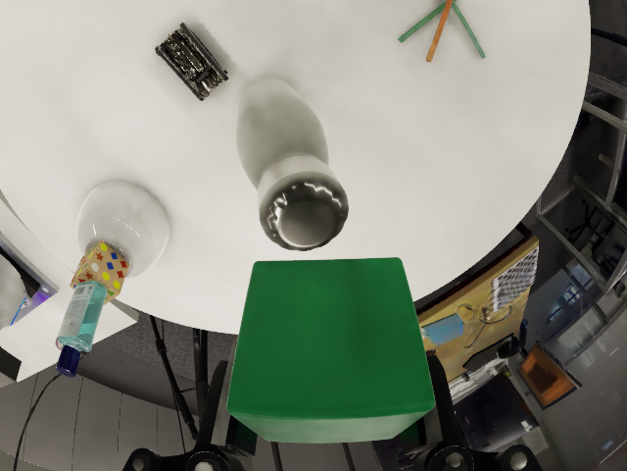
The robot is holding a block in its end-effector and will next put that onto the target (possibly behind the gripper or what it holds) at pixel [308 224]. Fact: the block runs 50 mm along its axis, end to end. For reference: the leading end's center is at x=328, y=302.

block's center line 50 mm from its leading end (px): x=330, y=433
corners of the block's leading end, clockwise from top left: x=253, y=258, x=401, y=254, x=381, y=331, x=275, y=333
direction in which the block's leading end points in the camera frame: [0.01, -0.65, 0.76]
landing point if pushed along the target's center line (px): x=309, y=243

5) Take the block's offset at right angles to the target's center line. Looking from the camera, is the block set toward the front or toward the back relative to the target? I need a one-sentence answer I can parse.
It is set toward the back.

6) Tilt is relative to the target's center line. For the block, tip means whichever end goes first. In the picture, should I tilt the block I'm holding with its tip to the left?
Yes

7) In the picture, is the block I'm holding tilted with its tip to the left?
No

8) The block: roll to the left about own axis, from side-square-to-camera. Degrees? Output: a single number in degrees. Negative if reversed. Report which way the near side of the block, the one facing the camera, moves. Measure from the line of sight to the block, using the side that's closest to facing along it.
-1
